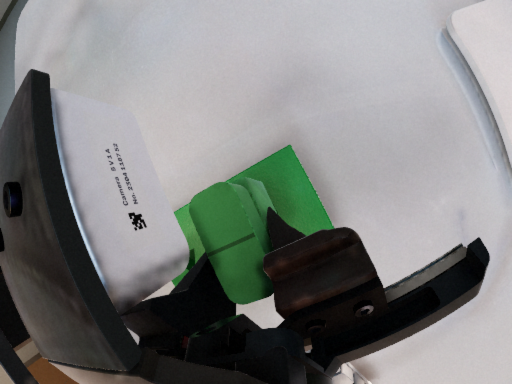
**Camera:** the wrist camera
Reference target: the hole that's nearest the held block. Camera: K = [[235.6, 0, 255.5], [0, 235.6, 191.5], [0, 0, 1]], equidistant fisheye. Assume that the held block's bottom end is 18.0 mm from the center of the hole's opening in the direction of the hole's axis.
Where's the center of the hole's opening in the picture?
(262, 225)
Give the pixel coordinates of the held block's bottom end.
(261, 230)
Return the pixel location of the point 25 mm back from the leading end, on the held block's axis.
(250, 235)
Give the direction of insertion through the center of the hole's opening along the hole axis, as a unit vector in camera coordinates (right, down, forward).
[0.20, -0.14, 0.97]
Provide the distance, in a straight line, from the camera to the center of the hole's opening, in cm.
18.3 cm
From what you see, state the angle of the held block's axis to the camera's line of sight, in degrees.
17°
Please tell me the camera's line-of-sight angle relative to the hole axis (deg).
19°
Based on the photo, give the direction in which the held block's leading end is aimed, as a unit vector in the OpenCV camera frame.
[0.28, 0.04, 0.96]
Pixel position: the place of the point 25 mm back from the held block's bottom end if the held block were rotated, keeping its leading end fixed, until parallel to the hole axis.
(253, 243)
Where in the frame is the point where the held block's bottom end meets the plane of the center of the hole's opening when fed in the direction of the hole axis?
(265, 224)
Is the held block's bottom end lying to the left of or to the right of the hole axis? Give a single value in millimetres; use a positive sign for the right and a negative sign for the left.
3
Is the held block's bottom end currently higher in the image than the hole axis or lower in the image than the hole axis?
higher
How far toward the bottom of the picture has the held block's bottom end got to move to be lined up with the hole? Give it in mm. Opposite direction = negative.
1
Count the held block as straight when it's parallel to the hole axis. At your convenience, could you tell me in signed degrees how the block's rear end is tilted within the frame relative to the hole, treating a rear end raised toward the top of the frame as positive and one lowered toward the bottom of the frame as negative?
+10°
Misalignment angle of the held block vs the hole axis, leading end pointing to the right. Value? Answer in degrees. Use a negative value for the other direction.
5
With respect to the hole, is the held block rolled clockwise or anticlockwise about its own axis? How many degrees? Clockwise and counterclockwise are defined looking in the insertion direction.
clockwise, 1°
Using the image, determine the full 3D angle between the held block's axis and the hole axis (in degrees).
11°
